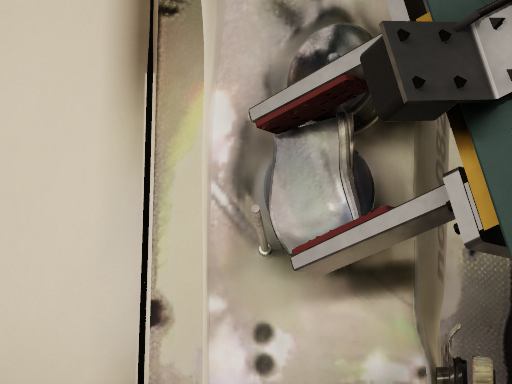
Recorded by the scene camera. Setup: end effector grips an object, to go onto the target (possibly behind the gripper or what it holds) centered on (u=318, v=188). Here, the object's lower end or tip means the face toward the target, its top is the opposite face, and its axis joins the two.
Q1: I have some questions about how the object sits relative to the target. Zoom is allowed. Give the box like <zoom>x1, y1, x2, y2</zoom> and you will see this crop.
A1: <zoom>220, 60, 460, 300</zoom>
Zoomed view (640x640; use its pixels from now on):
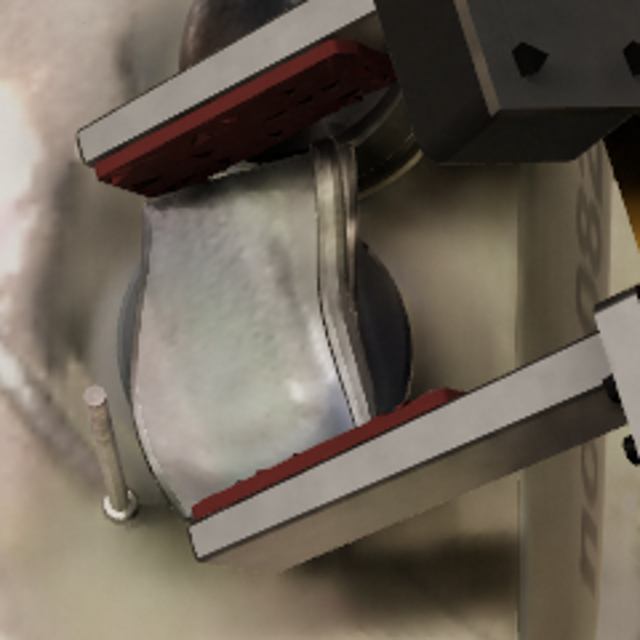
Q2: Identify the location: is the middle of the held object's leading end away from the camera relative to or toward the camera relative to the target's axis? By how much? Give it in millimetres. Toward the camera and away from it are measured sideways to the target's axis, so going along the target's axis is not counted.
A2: 0.4 mm toward
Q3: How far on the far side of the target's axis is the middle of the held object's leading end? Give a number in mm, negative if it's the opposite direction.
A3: -0.4
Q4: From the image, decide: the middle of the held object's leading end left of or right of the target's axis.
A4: Left
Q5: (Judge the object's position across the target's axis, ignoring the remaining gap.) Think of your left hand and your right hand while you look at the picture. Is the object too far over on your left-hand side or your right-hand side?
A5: It's too far over on the left-hand side.
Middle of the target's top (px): (262, 343)
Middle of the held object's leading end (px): (248, 337)
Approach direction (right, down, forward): [0.07, 0.31, 0.95]
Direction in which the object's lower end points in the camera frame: [0.06, 0.32, 0.95]
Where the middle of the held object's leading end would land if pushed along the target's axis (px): (249, 348)
